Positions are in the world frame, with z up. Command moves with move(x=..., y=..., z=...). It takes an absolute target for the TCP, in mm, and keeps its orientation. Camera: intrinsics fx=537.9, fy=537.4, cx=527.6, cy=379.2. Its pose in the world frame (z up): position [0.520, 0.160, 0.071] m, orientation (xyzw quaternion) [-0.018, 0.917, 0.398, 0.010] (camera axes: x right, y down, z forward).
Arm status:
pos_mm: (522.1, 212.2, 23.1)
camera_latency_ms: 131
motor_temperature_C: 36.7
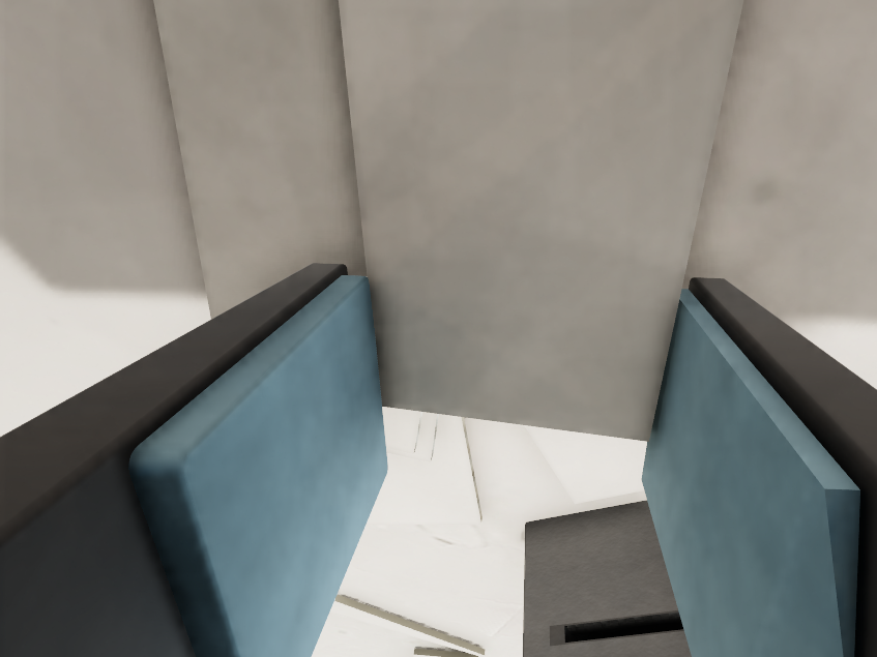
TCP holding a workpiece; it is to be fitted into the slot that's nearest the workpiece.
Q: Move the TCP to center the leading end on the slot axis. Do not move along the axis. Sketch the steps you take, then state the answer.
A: Now at (522.1, 212.2, 23.1)
Move by (-2.1, -0.9, 3.4)
x: 522.1 - 2.1 = 520.0
y: 212.2 - 0.9 = 211.3
z: 23.1 + 3.4 = 26.5
Answer: move(x=520.0, y=211.3, z=26.5)

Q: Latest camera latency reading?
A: 131 ms
